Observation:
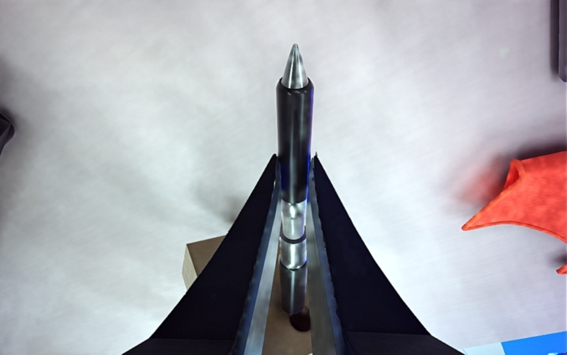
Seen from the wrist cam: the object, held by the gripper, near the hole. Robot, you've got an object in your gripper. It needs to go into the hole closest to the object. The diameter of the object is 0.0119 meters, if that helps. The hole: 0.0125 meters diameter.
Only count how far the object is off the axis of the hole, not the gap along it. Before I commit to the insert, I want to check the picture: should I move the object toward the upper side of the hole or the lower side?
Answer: Move it toward the lower side in the picture.

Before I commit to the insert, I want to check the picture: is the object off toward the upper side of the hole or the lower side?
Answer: It's off toward the upper side in the picture.

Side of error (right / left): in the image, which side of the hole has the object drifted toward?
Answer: Left

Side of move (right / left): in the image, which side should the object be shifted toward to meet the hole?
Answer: Right

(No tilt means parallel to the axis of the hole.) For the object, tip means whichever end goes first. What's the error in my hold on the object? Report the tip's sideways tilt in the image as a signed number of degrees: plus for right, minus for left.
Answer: 16°

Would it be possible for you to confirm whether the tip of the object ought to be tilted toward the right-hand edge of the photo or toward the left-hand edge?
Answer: It ought to be tilted toward the left-hand edge.
